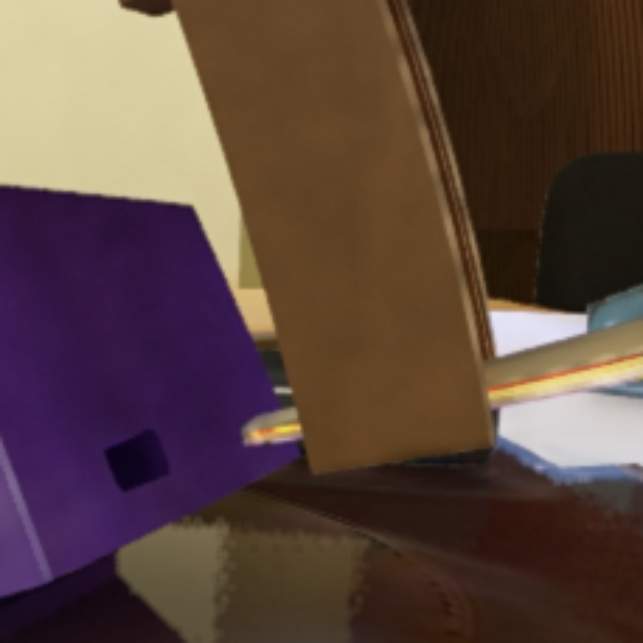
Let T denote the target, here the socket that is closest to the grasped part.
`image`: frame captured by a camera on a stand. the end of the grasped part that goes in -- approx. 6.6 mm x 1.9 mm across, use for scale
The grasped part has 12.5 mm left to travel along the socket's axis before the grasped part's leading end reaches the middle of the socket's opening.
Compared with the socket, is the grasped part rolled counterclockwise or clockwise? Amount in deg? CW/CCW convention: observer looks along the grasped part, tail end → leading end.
counterclockwise, 9 degrees
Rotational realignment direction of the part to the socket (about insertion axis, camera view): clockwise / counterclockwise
clockwise
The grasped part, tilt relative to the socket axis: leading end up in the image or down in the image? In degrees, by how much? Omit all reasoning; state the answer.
up, 12 degrees
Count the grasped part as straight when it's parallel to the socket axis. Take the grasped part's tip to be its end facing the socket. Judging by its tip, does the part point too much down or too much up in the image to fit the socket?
up
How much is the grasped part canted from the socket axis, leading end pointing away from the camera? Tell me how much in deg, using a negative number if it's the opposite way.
-1
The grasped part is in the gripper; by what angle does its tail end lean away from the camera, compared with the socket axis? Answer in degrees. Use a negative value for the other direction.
1
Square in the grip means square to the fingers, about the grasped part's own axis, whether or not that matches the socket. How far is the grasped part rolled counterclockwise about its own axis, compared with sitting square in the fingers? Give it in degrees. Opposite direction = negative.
0
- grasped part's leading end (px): (251, 430)
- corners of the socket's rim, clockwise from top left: (100, 444), (154, 427), (172, 472), (120, 494)
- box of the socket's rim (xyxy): [100, 427, 172, 494]
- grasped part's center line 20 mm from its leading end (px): (472, 386)
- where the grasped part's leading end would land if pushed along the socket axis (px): (143, 475)
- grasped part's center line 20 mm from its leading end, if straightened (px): (456, 337)
